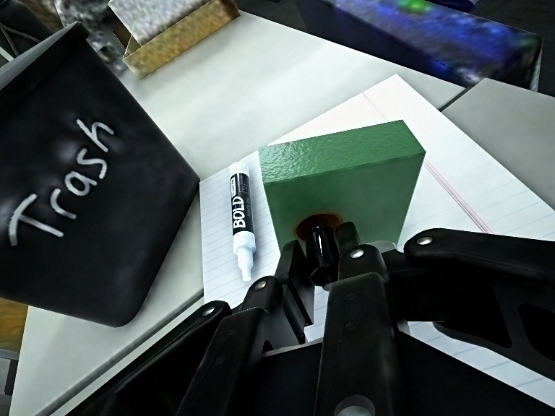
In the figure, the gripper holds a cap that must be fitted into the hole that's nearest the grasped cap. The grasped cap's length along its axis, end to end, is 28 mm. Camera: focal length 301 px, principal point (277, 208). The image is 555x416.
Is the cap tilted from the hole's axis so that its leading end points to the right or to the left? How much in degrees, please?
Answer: right, 1°
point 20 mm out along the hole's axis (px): (328, 264)
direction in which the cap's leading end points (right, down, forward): [-0.09, -0.71, 0.70]
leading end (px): (319, 235)
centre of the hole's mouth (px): (318, 228)
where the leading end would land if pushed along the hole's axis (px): (318, 231)
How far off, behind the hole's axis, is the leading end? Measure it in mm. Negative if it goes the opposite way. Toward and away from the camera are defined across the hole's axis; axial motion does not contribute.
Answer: 2.7
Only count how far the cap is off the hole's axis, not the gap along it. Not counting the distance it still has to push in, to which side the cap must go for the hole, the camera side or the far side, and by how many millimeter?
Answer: To the camera side, 2.7 mm.
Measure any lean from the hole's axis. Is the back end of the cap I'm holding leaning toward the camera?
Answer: Yes.
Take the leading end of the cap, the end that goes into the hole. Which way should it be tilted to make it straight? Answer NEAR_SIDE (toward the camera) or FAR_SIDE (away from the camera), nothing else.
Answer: NEAR_SIDE
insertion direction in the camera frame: [-0.13, -0.75, 0.65]
